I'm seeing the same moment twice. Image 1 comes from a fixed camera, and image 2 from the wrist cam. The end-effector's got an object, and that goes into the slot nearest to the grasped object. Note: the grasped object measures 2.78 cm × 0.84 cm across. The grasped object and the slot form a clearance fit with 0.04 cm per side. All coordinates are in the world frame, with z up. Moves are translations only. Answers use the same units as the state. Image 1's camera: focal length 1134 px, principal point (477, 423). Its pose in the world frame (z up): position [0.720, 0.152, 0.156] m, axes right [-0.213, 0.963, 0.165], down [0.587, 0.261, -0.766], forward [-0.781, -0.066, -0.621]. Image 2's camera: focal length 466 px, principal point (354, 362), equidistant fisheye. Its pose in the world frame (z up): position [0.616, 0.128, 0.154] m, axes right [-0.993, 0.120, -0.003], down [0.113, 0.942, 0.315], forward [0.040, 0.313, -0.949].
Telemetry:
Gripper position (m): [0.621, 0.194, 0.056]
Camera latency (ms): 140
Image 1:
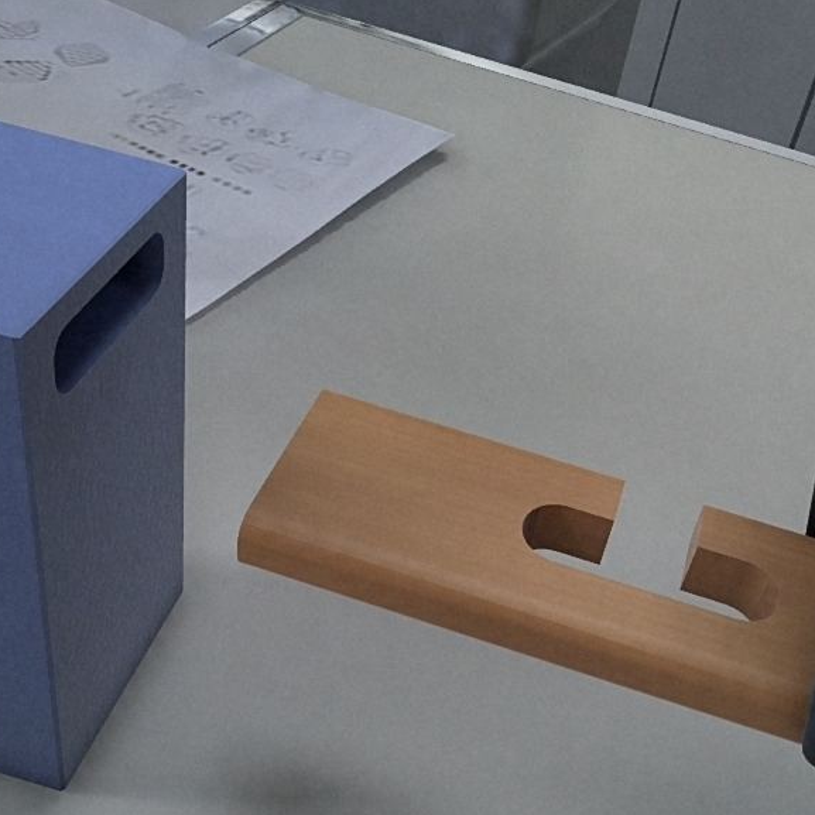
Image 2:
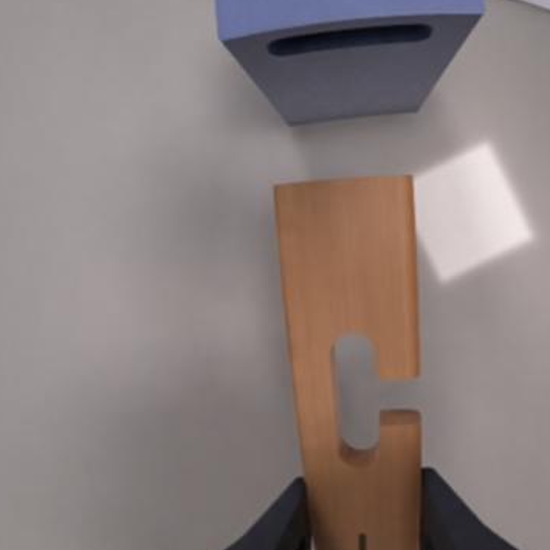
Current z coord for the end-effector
0.056 m
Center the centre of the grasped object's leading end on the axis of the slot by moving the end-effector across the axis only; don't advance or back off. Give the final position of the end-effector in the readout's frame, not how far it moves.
[0.616, 0.194, 0.070]
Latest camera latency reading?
140 ms
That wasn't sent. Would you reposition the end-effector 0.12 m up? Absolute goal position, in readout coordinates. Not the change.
[0.621, 0.194, 0.176]
